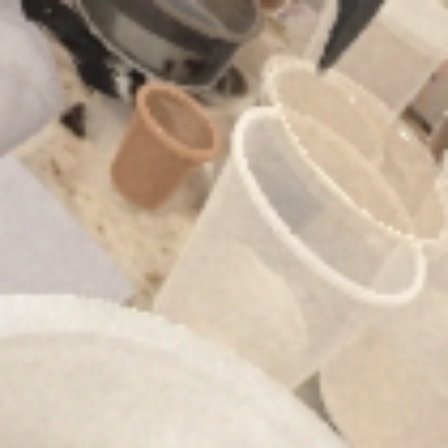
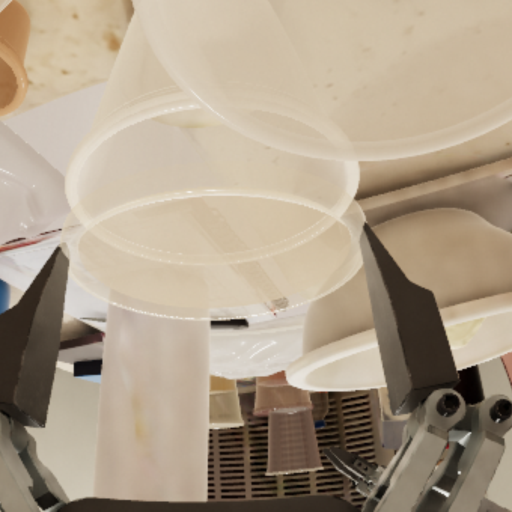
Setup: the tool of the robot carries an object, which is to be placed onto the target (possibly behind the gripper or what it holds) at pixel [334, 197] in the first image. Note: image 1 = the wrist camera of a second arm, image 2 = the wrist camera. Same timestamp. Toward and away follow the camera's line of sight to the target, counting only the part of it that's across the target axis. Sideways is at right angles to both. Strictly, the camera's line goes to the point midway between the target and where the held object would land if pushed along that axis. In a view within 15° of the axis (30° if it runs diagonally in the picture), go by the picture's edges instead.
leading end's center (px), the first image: x=358, y=162
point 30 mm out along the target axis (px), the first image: x=372, y=145
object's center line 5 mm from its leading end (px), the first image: x=364, y=153
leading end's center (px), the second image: x=214, y=253
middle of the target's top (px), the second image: x=213, y=204
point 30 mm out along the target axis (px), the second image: x=217, y=278
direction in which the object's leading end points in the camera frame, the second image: [-0.01, -0.78, 0.63]
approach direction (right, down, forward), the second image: [-0.02, -0.78, 0.63]
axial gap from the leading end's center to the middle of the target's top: 20.0 mm
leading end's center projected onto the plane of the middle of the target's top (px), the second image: x=212, y=205
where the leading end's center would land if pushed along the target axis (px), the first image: x=333, y=197
